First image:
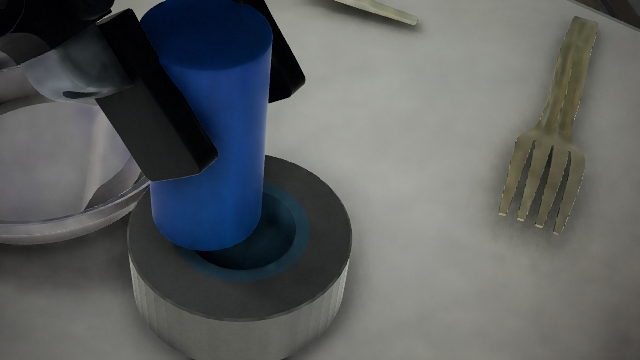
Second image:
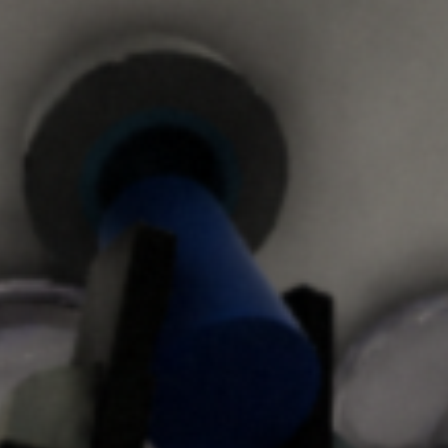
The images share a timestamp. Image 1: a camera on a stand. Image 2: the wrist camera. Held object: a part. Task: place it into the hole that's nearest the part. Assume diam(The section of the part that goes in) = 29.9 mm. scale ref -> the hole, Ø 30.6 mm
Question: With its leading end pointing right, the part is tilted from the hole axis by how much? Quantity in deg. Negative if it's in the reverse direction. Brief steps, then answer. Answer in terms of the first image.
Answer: Leading end at (207, 209)
50 mm back along its center line: (207, 64)
If it were straight, that would be at (203, 62)
The difference has a component of 4.1 px right
At about 4.4 px/mm, that's 4.1 / 4.4 = 0.9 mm
Its rear end leans asin(0.9 / 50) = 1° that way, so its leading end points left
=> -1

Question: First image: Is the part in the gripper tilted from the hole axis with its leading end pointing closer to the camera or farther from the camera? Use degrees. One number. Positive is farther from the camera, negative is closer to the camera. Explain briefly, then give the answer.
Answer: If it were straight, the part would be seen about 43° from end-on
It's seen about 42° from end-on
Its rear end leans 43 - 42 = 1° closer to the camera, so its leading end points farther from the camera
=> 1

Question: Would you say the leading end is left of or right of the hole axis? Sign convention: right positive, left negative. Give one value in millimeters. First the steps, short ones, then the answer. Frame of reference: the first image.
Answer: Leading end at (207, 209), hole at (241, 227)
Gap along the axis ≈ 4.4 mm
Pushed straight in, it lands at (207, 220)
Its miss has a component of 34.1 px left
Scale that way ≈ 3.6 px/mm
Offset = 34.1 / 3.6 = 9.5 mm
=> -9.5

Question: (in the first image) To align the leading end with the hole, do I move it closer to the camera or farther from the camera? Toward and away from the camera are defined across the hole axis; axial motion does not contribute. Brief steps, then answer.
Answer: The first image: leading end at (207, 209), hole at (241, 227)
The second image: leading end at (163, 234), hole at (162, 188)
Let g be the gap along the axis, d the offset away from the first image's camera, and s the offset to the right in the first image
s ≈ -9.5 mm
In the first image it looks 4.6 mm out along the axis: 0.66 g + 0.75 d + 0.03 s = 4.6
In the second image it looks -4.2 mm across the axis (right is positive): -0.98 d + 0.19 s = -4.2
Solving: g = 4.6 mm, d = 2.4 mm
=> Closer
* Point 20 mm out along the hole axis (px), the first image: (242, 176)
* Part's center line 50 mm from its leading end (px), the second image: (216, 359)
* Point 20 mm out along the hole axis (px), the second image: (178, 225)
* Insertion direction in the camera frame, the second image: [-0.24, -0.45, 0.86]
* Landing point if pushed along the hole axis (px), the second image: (160, 226)

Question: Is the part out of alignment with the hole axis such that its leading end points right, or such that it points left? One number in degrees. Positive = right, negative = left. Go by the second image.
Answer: -1
